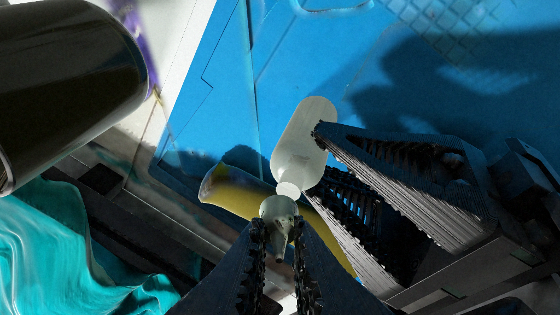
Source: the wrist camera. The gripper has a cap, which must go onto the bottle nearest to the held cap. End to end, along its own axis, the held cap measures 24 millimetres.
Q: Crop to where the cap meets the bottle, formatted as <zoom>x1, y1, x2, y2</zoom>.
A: <zoom>190, 140, 330, 280</zoom>
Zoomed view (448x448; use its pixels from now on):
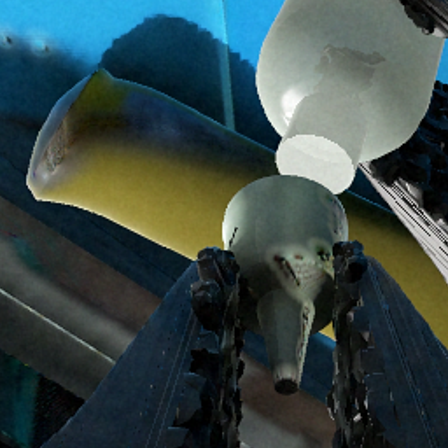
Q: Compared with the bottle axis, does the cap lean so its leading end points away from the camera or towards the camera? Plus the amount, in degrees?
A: 11 deg away
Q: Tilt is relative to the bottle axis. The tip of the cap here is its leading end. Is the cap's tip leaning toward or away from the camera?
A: It's leaning away from the camera.
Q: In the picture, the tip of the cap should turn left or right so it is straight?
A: right
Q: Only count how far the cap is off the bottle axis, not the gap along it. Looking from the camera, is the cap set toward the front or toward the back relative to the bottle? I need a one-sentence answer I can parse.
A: It is set toward the front.
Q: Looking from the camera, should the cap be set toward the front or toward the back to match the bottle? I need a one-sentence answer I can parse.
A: It should be set toward the back.
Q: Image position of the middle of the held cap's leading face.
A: (285, 224)
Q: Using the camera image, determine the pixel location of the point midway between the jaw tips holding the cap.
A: (285, 294)
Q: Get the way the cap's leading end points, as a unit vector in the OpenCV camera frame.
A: [0.00, -0.48, 0.88]
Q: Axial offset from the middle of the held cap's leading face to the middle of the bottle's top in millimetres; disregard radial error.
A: 14.1 mm
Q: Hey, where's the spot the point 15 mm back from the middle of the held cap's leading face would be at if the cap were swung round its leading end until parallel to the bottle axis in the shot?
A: (246, 326)
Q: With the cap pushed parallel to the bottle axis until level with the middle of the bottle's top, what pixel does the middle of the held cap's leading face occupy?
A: (314, 148)
